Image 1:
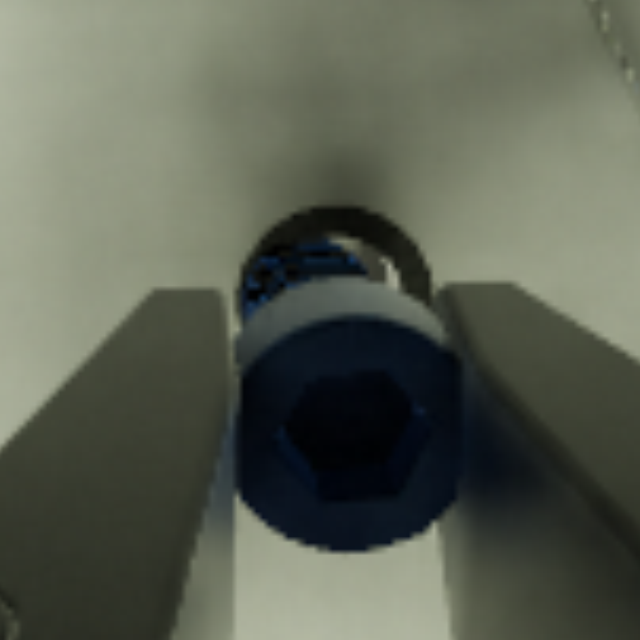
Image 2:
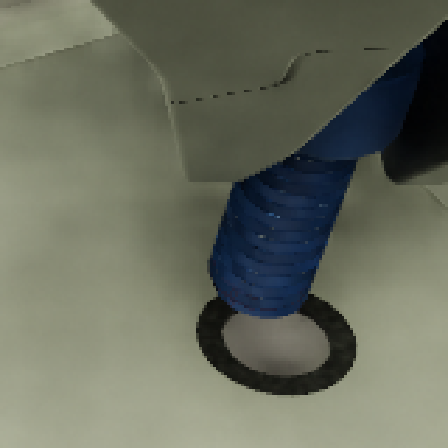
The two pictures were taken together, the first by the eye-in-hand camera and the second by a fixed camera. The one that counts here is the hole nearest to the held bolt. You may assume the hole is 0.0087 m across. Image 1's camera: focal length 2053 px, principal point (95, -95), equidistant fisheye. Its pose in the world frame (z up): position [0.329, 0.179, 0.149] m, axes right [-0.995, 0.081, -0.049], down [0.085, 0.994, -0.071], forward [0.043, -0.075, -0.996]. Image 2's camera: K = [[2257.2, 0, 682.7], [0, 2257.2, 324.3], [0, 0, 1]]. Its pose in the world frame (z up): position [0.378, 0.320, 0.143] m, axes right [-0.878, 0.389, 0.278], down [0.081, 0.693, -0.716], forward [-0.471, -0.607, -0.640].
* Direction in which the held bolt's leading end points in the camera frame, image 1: [0.03, -0.05, 1.00]
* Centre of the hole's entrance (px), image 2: (277, 337)
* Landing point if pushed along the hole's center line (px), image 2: (247, 329)
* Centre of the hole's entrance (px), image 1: (335, 302)
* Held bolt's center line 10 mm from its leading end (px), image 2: (284, 195)
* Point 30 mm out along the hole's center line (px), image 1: (375, 374)
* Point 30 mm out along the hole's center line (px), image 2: (344, 44)
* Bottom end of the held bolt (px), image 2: (258, 279)
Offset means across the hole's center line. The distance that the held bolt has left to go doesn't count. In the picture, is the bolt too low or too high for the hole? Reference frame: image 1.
It's too high in the picture.
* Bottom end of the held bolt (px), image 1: (305, 297)
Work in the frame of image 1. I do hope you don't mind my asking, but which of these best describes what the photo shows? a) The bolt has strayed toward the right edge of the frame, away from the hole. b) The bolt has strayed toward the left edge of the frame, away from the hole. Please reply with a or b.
b
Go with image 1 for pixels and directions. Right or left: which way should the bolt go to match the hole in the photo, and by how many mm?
Right, 2.2 mm
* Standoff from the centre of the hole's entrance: 5.6 mm
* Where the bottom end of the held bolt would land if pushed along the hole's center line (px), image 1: (301, 287)
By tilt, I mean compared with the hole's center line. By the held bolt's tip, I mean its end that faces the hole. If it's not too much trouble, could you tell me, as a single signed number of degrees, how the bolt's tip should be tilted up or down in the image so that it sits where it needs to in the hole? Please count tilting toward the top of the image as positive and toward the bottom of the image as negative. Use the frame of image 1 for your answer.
-7°
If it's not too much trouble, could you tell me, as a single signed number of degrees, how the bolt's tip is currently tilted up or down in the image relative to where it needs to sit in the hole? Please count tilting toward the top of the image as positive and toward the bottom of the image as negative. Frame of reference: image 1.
+7°
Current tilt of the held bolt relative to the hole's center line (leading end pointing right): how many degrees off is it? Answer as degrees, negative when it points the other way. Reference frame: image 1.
-1
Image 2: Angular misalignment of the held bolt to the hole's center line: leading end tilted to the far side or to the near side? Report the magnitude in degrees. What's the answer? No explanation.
Far side, 6 deg
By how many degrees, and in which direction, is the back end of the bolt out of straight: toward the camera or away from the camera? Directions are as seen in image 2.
6°, toward the camera
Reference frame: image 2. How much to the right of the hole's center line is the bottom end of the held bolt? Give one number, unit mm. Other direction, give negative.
-2.5
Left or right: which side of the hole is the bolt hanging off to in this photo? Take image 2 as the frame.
left
